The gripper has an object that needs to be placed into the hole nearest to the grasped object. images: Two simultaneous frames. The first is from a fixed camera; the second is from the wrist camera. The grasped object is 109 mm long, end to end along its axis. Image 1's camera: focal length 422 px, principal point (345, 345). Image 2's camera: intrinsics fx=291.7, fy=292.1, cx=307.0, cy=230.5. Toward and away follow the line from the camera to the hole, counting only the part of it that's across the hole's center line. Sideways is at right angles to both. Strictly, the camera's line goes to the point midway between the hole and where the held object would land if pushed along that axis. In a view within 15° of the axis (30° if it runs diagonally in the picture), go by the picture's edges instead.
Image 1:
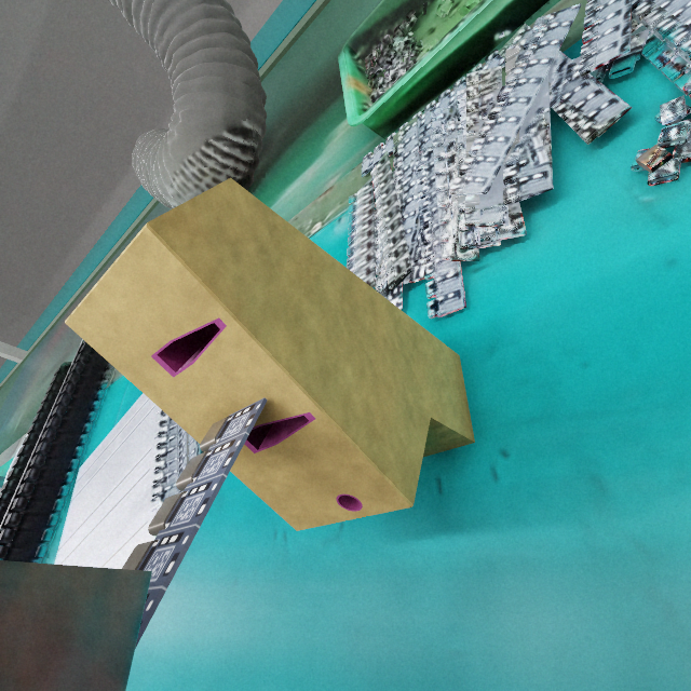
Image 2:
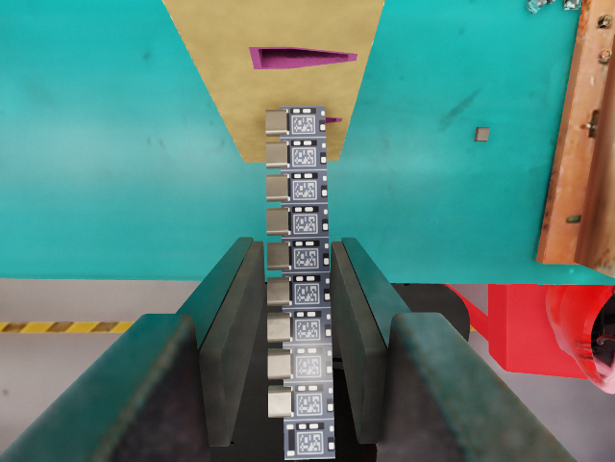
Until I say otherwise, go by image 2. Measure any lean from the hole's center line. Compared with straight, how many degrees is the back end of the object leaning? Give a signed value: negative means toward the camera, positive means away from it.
+4°
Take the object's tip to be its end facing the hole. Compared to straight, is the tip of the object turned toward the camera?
Yes
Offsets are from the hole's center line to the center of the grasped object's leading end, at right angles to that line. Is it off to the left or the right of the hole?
left
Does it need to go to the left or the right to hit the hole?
right
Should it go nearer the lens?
No
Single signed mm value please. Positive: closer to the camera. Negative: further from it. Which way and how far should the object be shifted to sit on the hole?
-9.8
